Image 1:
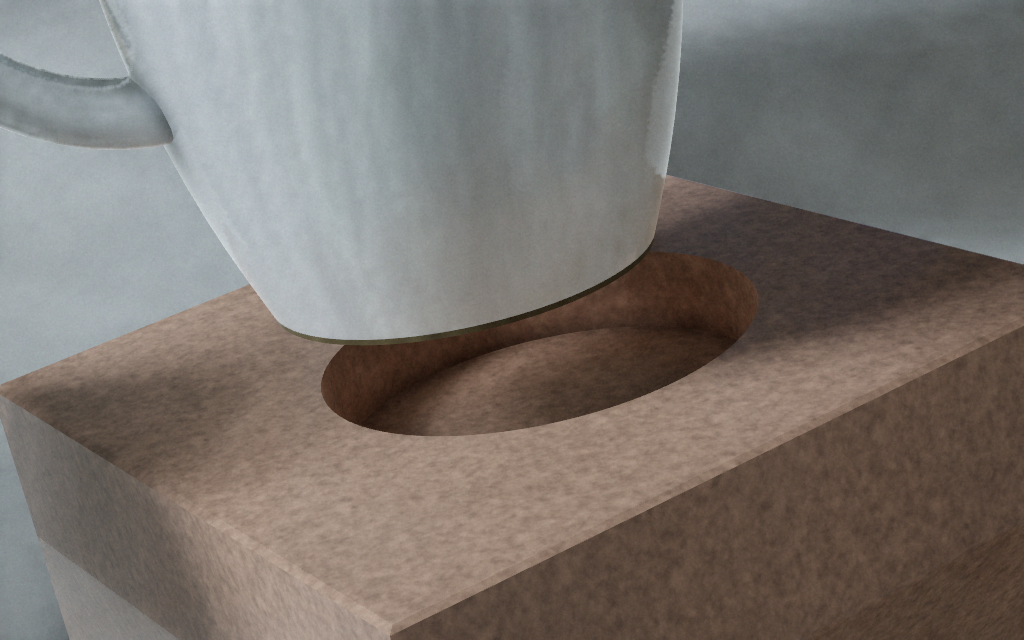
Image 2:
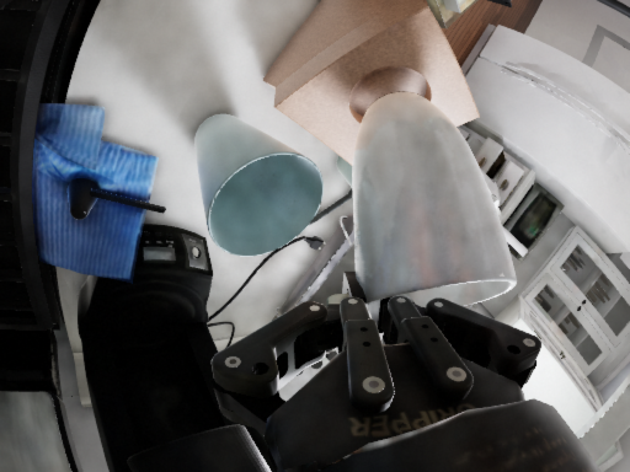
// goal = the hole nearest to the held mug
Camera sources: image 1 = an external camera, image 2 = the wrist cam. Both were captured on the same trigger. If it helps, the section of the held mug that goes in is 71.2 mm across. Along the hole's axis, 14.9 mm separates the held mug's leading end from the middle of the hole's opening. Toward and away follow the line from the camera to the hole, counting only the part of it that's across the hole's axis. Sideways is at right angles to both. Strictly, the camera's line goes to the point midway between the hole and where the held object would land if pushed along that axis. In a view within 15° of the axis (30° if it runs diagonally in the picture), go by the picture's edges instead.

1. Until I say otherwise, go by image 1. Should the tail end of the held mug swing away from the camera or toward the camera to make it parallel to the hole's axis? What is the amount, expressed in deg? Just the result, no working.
1° toward
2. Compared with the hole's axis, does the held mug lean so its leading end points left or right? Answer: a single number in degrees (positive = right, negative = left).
0
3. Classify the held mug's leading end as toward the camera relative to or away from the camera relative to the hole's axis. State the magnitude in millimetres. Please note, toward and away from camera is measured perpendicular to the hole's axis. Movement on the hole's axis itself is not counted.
3 mm toward
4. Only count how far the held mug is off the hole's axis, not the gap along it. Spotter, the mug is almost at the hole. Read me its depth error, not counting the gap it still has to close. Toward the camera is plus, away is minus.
+3 mm
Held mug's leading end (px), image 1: (464, 271)
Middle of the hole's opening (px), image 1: (538, 337)
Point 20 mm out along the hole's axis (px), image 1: (512, 222)
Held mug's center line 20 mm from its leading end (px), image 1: (437, 151)
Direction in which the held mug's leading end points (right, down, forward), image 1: [0.21, 0.92, 0.33]
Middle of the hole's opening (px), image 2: (391, 101)
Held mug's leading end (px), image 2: (399, 120)
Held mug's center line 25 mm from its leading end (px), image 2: (405, 141)
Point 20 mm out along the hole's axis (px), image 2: (396, 116)
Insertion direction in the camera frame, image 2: [-0.04, -0.91, 0.40]
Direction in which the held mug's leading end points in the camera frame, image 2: [-0.02, -0.92, 0.40]
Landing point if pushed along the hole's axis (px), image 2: (395, 108)
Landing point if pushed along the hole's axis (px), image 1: (485, 357)
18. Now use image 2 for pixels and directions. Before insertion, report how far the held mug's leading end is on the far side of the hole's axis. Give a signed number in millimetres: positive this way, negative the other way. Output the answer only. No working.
10
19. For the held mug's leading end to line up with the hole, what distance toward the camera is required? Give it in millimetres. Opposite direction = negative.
10
